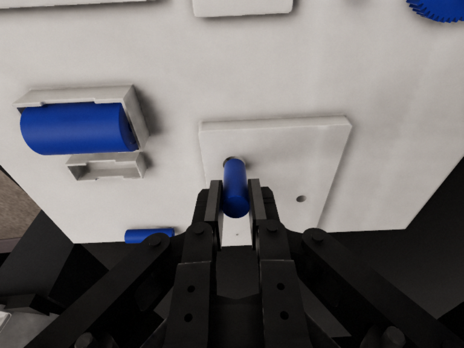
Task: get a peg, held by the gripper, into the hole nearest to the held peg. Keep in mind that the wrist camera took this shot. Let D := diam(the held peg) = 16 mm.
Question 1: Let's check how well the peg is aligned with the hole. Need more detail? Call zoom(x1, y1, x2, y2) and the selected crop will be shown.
zoom(180, 140, 290, 250)
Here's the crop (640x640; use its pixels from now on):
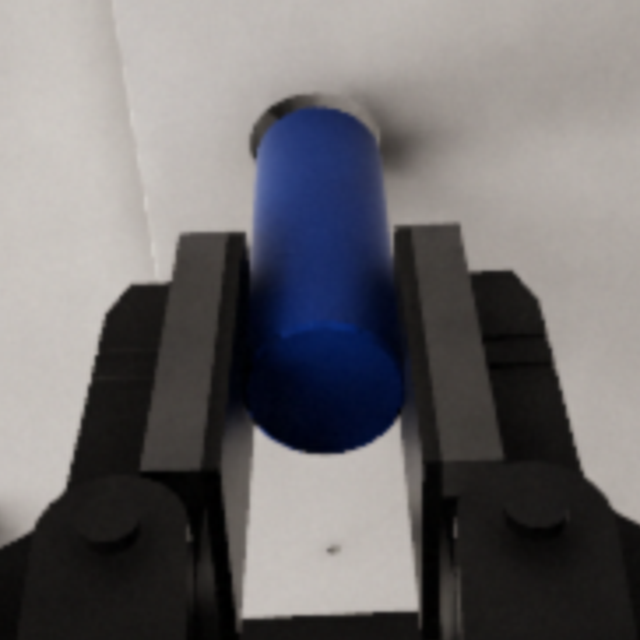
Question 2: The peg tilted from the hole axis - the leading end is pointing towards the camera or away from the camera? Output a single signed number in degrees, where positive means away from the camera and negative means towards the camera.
14
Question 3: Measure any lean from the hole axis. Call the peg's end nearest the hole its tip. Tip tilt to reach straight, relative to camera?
14° toward the camera.
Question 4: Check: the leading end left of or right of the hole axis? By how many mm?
right, 0.4 mm
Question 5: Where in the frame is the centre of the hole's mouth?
(314, 144)
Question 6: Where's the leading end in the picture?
(318, 162)
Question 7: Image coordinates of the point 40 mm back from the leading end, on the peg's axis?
(323, 340)
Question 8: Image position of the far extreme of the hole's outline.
(317, 191)
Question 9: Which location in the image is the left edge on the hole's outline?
(250, 147)
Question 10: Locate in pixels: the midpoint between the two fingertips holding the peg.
(322, 339)
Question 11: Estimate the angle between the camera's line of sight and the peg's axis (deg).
27°
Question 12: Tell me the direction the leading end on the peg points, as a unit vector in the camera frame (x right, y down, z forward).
[0.00, -0.48, 0.88]
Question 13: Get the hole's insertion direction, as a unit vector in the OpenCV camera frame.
[-0.02, -0.68, 0.73]
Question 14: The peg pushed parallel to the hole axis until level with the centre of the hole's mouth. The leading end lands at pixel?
(317, 135)
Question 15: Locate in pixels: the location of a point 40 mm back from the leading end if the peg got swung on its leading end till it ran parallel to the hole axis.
(331, 410)
